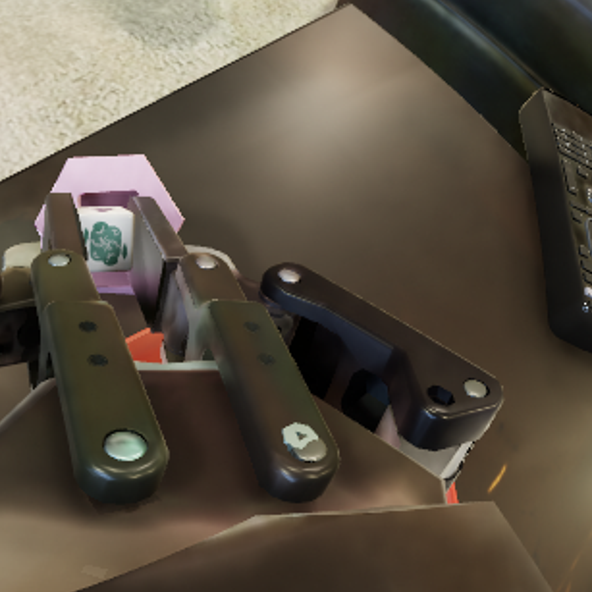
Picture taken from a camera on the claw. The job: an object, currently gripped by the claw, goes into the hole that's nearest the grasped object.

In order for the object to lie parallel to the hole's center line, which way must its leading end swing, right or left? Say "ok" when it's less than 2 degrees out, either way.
right
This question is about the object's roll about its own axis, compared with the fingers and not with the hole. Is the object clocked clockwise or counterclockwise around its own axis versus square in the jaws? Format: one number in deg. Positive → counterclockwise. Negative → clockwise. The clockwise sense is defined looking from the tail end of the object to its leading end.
2
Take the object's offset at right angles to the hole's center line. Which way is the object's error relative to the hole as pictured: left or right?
Left
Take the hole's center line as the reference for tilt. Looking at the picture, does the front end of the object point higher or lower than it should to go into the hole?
higher
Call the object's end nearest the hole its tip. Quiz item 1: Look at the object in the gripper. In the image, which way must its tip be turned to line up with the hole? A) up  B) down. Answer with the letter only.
B
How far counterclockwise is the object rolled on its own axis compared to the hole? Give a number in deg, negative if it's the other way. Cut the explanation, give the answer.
-3
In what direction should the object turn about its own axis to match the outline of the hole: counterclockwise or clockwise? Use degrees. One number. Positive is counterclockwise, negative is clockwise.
3
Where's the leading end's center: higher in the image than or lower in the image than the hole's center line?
lower
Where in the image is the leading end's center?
[95, 234]
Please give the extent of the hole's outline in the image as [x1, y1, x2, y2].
[77, 189, 140, 254]
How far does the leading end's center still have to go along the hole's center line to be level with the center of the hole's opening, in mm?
Hard to tell from nearly end-on: probably 1 to 21 mm. A look from the side would help.
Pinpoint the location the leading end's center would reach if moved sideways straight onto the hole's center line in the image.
[107, 222]
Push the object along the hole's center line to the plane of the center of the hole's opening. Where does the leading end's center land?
[96, 233]
